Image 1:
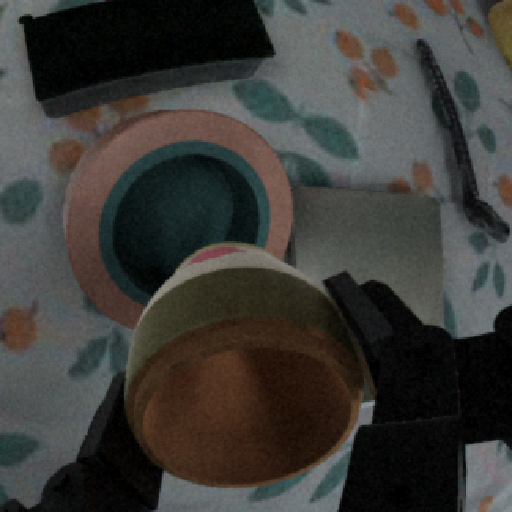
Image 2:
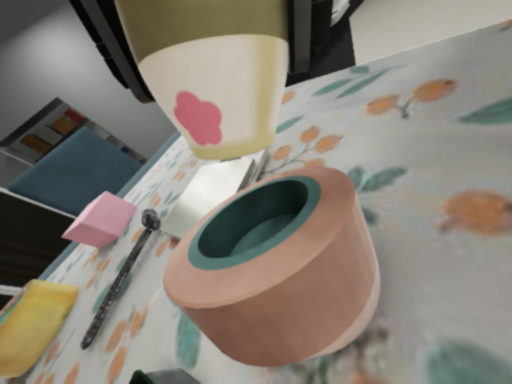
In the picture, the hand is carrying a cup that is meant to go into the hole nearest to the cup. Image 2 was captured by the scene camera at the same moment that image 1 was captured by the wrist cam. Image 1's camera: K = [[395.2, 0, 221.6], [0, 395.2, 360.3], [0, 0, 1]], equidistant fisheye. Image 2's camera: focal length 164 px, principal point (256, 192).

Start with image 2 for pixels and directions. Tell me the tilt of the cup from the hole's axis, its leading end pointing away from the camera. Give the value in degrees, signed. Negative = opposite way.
12.4

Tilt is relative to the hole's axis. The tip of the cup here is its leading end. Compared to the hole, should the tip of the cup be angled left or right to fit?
Right.

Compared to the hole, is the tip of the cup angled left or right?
Left.

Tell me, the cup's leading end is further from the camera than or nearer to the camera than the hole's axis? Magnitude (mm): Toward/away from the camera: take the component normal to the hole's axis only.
Further, 11.3 mm

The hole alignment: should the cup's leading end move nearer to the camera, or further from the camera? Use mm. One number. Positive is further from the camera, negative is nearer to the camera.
-11.3
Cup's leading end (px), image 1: (229, 296)
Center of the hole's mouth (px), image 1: (190, 231)
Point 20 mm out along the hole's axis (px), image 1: (210, 248)
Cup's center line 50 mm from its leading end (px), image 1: (246, 411)
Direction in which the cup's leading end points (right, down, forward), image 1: [-0.07, -0.65, 0.75]
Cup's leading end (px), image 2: (235, 147)
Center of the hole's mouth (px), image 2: (250, 210)
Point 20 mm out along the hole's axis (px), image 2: (230, 175)
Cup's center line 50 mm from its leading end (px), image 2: (206, 10)
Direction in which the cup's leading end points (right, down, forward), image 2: [0.15, 0.87, 0.47]
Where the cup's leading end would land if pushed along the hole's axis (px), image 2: (261, 195)
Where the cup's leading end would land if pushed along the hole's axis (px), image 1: (197, 264)

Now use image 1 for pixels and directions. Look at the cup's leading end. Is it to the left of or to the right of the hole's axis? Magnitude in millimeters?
Right, 2.5 mm
